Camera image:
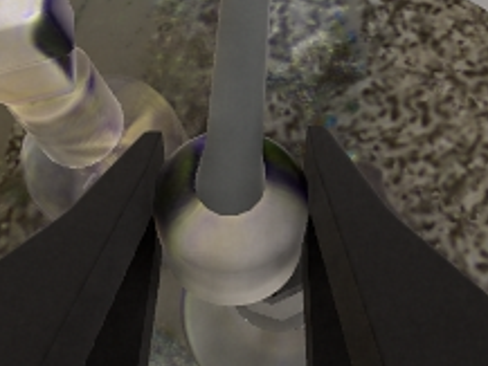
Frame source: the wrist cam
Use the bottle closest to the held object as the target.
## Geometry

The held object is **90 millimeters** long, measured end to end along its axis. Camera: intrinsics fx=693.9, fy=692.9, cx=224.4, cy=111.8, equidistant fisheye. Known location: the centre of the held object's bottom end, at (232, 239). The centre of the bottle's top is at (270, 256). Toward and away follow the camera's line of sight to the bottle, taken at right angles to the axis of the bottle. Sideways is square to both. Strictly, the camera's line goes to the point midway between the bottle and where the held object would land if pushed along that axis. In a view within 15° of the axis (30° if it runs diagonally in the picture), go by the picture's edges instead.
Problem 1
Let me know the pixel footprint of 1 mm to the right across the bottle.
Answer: 4.9
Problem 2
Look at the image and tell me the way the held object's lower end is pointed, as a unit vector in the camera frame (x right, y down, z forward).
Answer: [0.02, 0.53, 0.85]
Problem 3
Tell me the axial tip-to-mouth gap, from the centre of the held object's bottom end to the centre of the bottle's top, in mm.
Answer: 16.9 mm
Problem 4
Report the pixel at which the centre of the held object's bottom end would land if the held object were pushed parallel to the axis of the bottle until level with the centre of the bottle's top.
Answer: (248, 267)
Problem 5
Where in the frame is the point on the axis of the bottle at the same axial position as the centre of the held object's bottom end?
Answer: (257, 227)
